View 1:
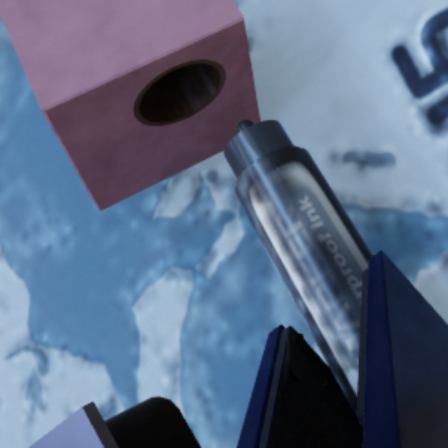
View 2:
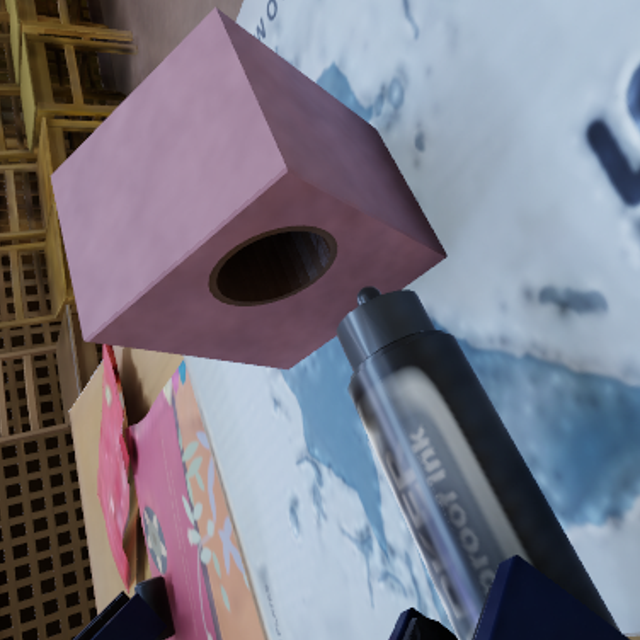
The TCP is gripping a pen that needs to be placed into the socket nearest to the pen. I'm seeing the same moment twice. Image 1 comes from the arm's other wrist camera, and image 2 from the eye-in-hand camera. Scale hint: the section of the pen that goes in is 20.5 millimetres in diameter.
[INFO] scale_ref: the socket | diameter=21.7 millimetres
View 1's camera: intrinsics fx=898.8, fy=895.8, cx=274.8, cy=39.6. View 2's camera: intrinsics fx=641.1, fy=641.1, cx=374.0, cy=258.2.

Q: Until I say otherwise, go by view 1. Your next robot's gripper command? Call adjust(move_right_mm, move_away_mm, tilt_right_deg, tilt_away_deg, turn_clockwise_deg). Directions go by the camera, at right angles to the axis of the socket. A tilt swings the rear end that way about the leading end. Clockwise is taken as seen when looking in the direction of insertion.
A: adjust(-9.8, -9.4, 0, -2, 0)
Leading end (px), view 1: (241, 121)
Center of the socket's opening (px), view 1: (180, 93)
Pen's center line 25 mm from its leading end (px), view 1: (290, 204)
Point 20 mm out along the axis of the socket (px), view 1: (215, 158)
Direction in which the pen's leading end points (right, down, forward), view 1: [-0.47, -0.74, 0.48]
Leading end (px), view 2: (364, 288)
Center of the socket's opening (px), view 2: (275, 268)
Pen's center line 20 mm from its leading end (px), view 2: (413, 386)
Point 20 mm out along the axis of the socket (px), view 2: (312, 363)
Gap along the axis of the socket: 10.0 mm
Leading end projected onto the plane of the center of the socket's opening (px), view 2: (344, 245)
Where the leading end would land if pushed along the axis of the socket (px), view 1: (224, 91)
